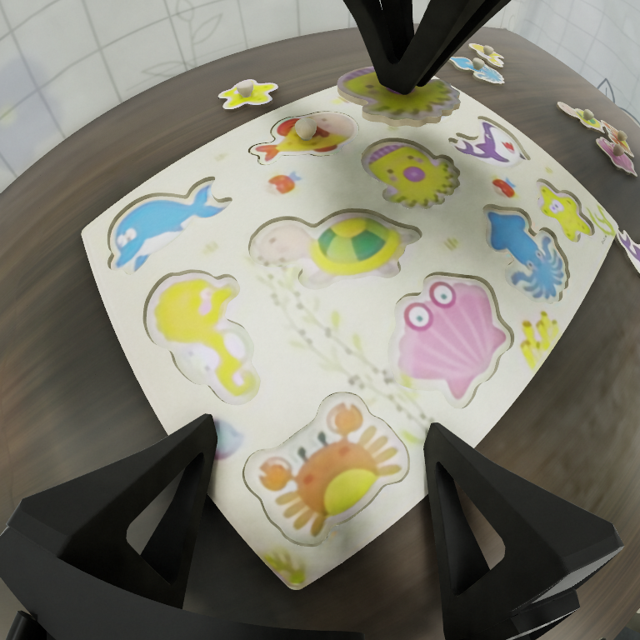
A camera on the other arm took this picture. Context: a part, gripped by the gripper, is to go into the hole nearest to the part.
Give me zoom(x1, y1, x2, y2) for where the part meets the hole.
zoom(240, 10, 520, 290)
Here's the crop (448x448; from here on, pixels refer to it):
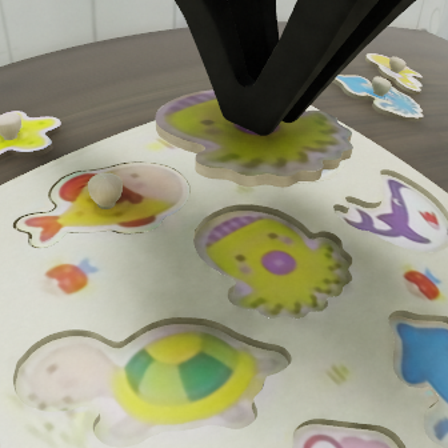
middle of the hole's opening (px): x=276, y=256
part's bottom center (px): x=255, y=135
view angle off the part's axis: 64°
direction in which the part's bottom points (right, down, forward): [0.08, 0.37, 0.92]
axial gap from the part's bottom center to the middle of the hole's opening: 0.047 m
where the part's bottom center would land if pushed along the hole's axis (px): x=233, y=247
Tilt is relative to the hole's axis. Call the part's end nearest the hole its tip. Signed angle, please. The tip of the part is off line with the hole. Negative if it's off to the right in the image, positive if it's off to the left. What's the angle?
-4°
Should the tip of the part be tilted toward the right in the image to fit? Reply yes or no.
no
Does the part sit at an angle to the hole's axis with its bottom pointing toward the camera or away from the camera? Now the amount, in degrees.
1° toward
